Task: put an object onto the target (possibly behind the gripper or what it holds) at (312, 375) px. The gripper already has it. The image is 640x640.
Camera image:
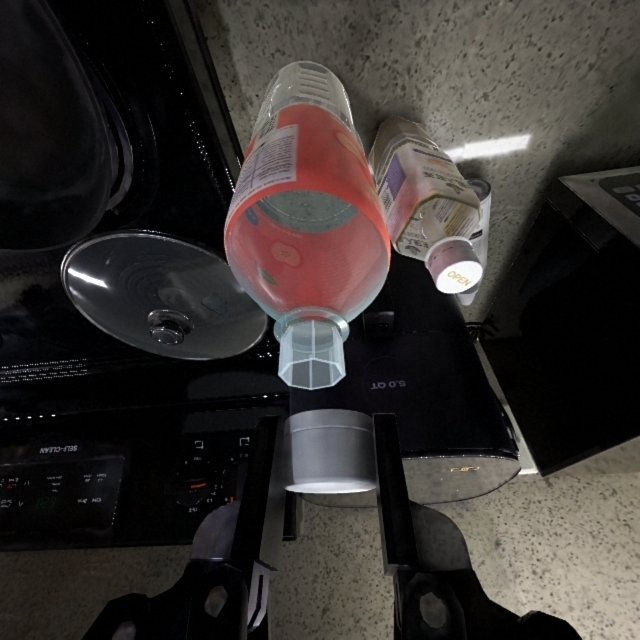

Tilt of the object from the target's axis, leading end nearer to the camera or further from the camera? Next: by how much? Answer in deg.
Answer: 2 degrees nearer

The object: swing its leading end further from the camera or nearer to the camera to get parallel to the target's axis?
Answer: Further

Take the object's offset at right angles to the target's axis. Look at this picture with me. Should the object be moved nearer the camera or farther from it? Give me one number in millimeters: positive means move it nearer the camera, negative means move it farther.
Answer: +3 mm

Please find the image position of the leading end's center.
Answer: [329, 422]

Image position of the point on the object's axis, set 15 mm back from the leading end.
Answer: [330, 470]

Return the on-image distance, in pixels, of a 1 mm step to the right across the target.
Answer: 2.6

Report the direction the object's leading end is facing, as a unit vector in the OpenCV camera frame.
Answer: [-0.01, -0.81, 0.59]

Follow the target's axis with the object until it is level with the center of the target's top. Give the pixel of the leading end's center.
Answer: [326, 377]
